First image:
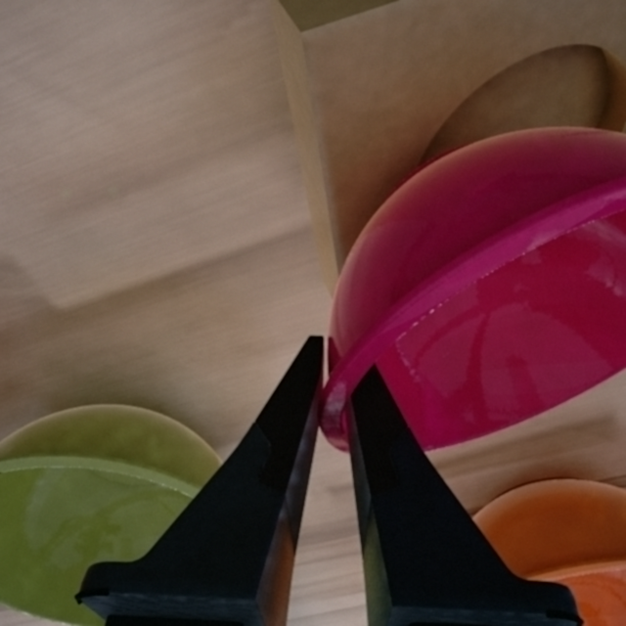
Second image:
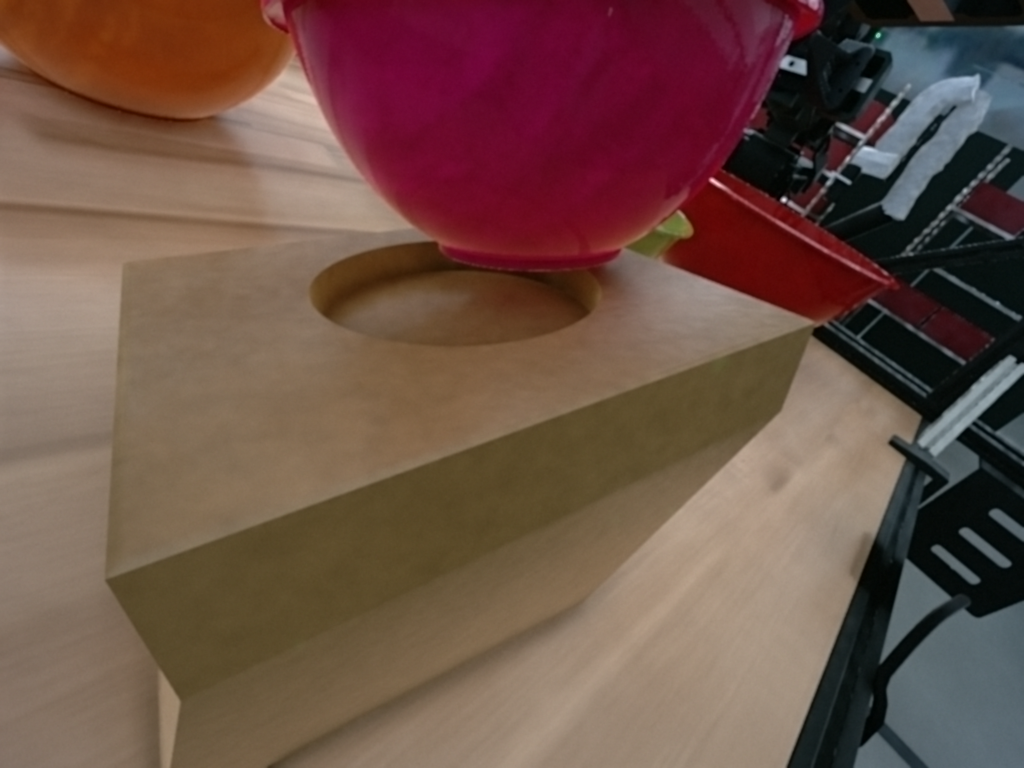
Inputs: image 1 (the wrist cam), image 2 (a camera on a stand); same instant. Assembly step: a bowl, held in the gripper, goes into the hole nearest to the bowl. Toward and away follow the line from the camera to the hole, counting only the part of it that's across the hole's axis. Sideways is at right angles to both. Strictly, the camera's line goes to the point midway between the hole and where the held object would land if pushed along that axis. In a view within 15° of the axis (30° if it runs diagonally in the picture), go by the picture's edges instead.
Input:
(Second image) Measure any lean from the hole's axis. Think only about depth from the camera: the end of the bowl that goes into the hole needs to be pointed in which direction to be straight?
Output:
Away from the camera

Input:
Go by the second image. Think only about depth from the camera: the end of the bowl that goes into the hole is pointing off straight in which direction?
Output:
Toward the camera

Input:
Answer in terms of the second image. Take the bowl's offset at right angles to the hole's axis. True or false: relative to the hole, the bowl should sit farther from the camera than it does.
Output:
False

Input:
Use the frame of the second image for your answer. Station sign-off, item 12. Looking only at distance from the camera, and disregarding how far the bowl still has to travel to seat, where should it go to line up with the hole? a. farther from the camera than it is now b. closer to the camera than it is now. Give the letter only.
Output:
b

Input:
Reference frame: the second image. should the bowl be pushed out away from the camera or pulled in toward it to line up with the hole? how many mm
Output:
pulled in toward the camera, 16.6 mm

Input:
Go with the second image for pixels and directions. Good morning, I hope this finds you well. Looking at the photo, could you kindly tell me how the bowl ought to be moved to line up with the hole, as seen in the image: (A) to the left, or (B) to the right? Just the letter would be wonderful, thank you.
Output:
A
